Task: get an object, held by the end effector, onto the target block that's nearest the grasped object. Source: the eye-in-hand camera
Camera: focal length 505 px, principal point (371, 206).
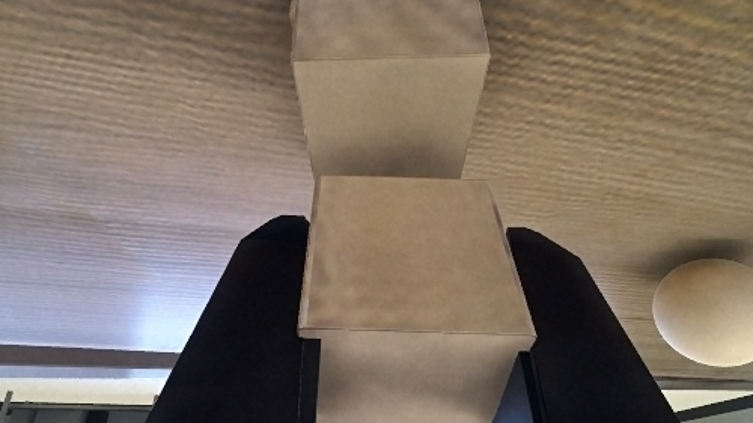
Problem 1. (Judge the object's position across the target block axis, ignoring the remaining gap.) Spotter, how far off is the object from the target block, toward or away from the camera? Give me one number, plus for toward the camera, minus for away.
-2.4 mm
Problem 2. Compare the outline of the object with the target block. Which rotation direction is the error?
Clockwise
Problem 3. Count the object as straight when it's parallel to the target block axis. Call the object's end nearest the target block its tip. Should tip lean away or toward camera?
toward
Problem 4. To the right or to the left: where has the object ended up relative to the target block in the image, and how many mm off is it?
To the right, 1.5 mm
